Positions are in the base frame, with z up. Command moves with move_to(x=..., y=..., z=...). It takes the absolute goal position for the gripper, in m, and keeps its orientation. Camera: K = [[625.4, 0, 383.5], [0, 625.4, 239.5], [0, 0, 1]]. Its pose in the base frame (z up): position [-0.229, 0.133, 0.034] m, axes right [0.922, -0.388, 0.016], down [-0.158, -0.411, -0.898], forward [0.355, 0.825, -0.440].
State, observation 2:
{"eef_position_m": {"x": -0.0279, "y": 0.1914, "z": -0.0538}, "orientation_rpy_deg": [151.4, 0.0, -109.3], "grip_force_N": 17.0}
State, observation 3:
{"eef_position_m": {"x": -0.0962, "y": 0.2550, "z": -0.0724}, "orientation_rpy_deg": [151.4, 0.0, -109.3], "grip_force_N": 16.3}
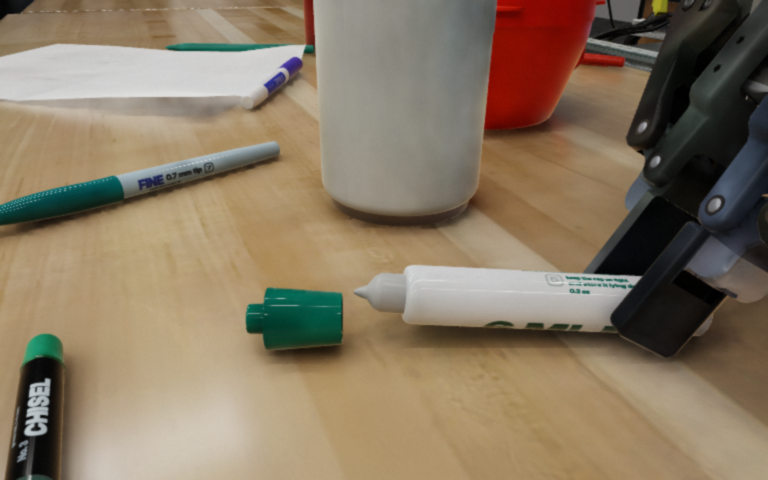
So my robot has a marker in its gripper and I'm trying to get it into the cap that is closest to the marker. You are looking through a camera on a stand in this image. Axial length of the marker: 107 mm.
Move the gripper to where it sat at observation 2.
move_to(x=-0.0279, y=0.1914, z=-0.0538)

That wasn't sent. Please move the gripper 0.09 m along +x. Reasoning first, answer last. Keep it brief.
Now at {"x": -0.0962, "y": 0.2550, "z": -0.0724}
Move by {"x": 0.0900, "y": 0.0000, "z": 0.0000}
x: -0.0962 + 0.0900 = -0.0062
y: 0.2550 + 0.0000 = 0.2550
z: -0.0724 + 0.0000 = -0.0724
So: move_to(x=-0.0062, y=0.2550, z=-0.0724)
